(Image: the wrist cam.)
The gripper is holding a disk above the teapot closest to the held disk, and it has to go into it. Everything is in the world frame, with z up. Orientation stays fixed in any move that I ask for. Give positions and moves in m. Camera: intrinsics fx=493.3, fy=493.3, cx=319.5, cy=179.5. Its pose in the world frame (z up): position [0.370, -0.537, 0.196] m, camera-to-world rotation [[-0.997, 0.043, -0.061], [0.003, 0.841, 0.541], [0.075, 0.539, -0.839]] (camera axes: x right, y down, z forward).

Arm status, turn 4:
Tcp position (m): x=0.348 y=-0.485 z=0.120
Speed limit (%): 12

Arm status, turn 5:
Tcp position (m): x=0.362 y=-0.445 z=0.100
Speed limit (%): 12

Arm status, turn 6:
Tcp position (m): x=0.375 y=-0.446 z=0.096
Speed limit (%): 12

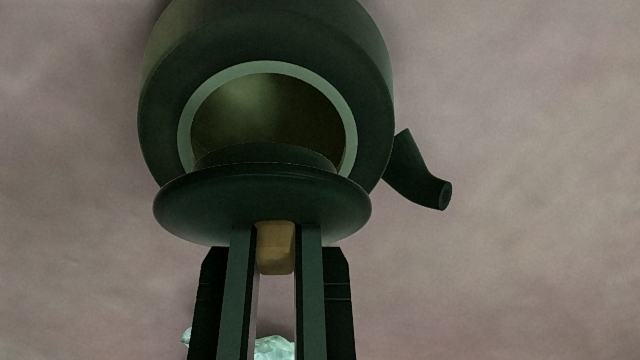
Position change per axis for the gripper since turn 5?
x=0.013 y=-0.001 z=-0.004
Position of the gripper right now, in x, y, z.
x=0.375 y=-0.446 z=0.096
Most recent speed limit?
12%
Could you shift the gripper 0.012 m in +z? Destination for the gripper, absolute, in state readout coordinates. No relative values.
x=0.375 y=-0.446 z=0.108
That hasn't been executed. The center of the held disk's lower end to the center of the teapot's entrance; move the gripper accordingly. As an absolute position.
x=0.374 y=-0.445 z=0.077
